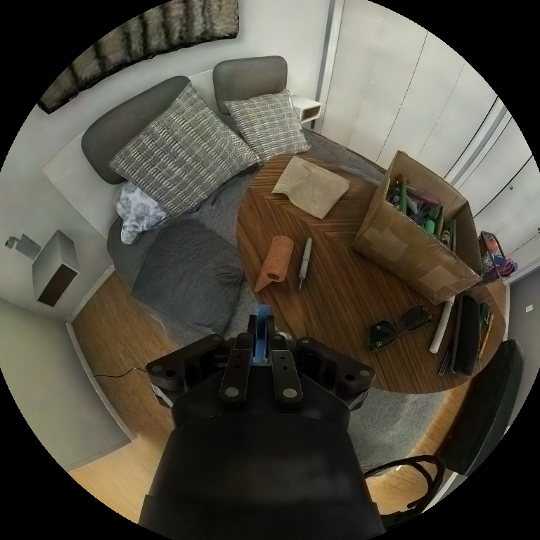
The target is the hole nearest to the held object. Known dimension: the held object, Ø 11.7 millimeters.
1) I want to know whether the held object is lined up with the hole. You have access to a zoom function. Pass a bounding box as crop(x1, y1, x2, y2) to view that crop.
crop(200, 260, 310, 370)
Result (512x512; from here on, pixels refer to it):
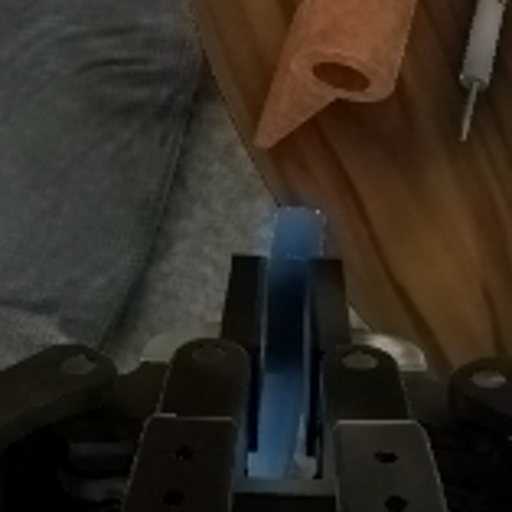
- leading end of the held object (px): [300, 212]
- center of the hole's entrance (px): [340, 77]
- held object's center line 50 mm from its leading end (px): [270, 455]
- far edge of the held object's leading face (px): [298, 217]
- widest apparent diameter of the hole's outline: 60 px
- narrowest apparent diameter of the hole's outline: 25 px
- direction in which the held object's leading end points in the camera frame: [0.11, -0.92, 0.38]
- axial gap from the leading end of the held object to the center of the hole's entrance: 31.9 mm
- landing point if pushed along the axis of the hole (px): [340, 76]
